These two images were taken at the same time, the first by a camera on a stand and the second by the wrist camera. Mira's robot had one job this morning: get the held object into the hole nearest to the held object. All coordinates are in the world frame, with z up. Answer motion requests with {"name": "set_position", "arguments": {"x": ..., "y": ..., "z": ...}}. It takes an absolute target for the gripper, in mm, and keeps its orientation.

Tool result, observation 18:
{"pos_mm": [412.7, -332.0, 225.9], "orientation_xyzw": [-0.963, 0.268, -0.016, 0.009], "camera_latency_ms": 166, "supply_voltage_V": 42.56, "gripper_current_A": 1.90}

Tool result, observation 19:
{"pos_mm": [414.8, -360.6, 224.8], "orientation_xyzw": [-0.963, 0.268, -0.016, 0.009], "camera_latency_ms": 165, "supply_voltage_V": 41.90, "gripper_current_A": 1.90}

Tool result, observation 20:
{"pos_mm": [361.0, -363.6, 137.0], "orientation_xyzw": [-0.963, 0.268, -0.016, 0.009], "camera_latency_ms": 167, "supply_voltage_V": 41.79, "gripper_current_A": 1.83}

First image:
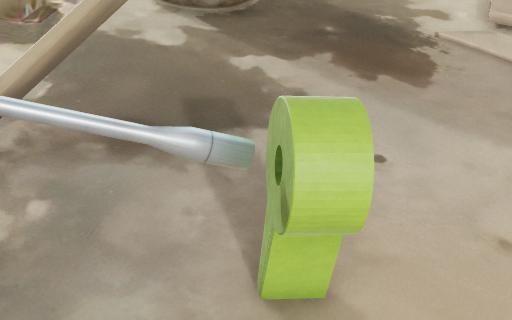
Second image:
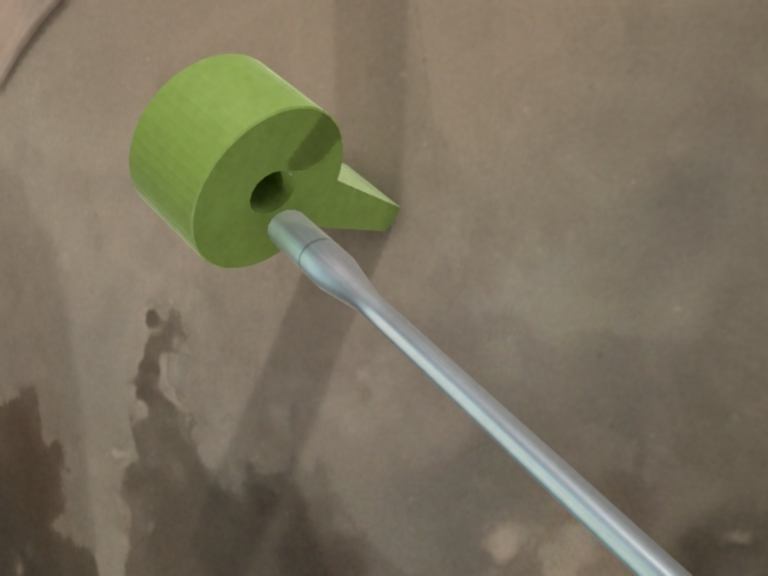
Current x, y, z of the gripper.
[361.0, -363.6, 137.0]
